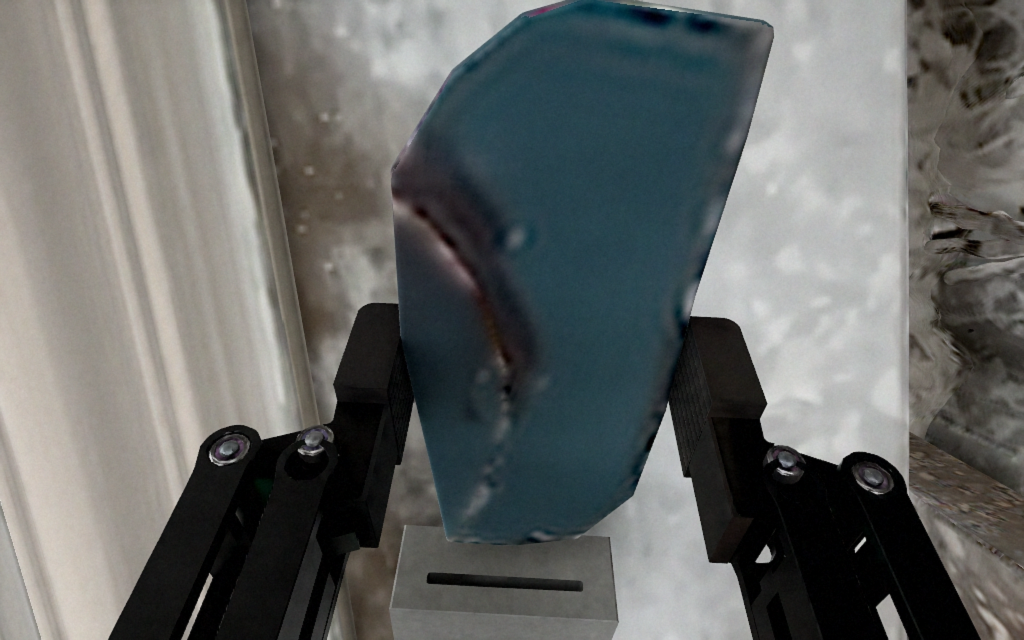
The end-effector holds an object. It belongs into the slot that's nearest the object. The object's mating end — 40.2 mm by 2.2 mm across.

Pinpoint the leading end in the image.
[529, 541]
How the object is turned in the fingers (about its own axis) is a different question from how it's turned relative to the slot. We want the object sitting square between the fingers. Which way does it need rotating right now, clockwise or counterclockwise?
It needs rotating clockwise, by 7.4°.
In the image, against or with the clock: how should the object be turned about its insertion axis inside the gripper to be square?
with the clock
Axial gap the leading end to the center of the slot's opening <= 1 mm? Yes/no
No
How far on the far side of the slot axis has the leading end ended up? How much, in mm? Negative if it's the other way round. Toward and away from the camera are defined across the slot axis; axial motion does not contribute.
-4.4
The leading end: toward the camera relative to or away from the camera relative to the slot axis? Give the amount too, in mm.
4.4 mm toward
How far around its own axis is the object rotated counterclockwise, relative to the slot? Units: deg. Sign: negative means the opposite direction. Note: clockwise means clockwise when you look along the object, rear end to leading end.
7.2
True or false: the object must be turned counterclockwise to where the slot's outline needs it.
False
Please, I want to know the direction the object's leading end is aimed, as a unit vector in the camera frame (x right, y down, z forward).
[-0.06, 0.76, 0.65]
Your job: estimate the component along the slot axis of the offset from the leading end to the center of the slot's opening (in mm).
29.7
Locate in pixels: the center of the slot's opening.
[505, 582]
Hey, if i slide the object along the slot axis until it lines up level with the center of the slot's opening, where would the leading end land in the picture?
[520, 601]
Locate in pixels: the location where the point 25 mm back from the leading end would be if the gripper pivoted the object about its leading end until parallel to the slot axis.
[538, 475]
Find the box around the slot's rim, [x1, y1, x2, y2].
[427, 572, 583, 591]
